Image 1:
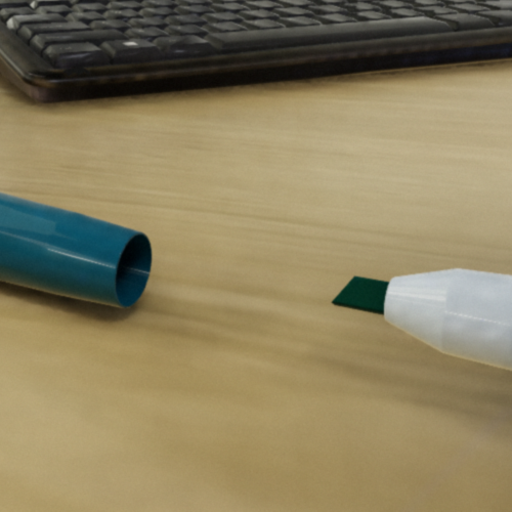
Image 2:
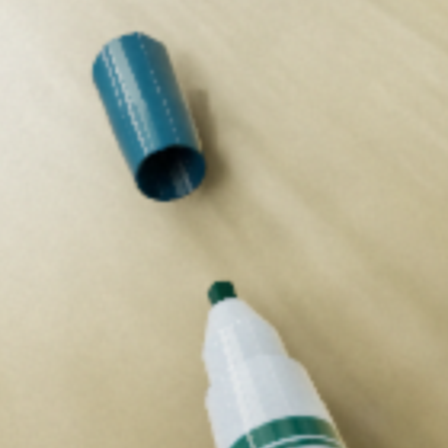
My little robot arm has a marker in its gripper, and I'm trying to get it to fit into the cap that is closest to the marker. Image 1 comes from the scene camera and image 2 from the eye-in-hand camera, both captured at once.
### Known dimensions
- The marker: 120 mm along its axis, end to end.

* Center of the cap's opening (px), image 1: [133, 270]
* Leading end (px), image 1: [334, 294]
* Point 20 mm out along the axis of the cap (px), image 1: [242, 298]
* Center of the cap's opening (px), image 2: [171, 173]
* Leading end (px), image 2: [215, 285]
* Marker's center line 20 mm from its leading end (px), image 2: [247, 373]
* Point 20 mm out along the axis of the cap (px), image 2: [199, 245]
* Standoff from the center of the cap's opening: 33.8 mm
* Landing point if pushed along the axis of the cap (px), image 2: [165, 157]
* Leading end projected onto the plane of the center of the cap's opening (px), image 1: [136, 247]

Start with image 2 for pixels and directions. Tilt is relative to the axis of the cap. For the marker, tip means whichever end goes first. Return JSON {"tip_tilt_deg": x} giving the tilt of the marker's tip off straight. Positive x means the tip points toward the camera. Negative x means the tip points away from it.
{"tip_tilt_deg": -3}

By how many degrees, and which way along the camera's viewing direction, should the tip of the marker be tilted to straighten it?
3° toward the camera

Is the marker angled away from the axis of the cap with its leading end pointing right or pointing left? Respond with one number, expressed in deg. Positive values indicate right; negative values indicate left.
1

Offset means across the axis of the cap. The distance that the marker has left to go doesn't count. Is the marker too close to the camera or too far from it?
Too close

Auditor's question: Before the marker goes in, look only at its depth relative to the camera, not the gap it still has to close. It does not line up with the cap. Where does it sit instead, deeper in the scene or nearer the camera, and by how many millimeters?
Nearer the camera, 4.1 mm

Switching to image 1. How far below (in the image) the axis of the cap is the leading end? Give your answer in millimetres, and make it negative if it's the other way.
-3.9

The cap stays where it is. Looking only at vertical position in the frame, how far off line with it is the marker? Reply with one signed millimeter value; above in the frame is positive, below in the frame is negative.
+3.9 mm
